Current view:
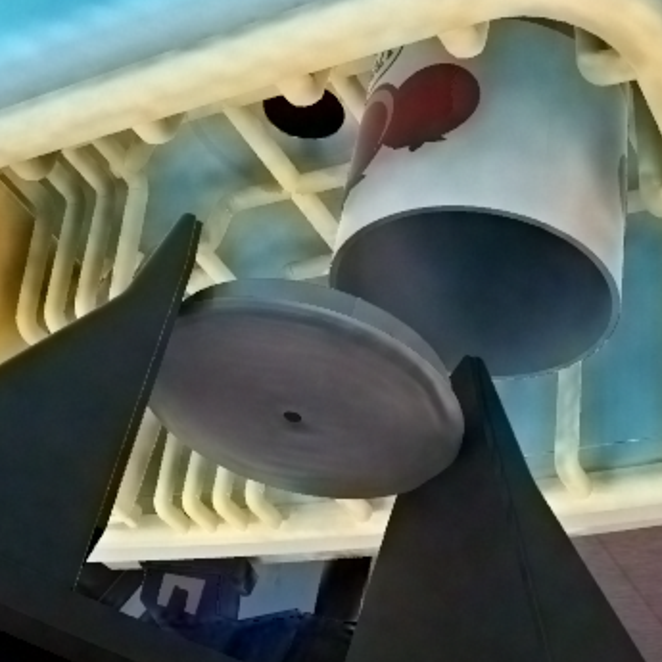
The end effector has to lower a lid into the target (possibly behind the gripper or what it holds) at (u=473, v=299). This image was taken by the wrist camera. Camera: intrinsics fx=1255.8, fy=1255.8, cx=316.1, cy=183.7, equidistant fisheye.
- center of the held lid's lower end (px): (306, 372)
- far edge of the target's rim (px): (454, 372)
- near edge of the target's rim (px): (494, 211)
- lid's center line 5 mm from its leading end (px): (298, 401)
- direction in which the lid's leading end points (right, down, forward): [0.23, -0.71, 0.66]
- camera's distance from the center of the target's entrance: 18.9 cm
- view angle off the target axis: 54 deg
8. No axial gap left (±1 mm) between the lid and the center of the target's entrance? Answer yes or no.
no
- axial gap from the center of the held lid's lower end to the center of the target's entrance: 20 mm
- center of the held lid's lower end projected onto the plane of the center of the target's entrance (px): (330, 262)
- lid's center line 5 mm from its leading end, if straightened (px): (300, 402)
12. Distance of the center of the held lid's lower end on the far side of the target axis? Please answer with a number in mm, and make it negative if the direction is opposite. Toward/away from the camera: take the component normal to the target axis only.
-3
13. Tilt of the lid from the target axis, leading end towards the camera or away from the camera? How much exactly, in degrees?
away, 2 deg
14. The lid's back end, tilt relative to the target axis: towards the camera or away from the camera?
towards
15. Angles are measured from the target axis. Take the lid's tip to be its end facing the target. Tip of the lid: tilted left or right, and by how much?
Right by 3°
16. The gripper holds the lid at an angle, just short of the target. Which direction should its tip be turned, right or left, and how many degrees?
Left, 3 degrees
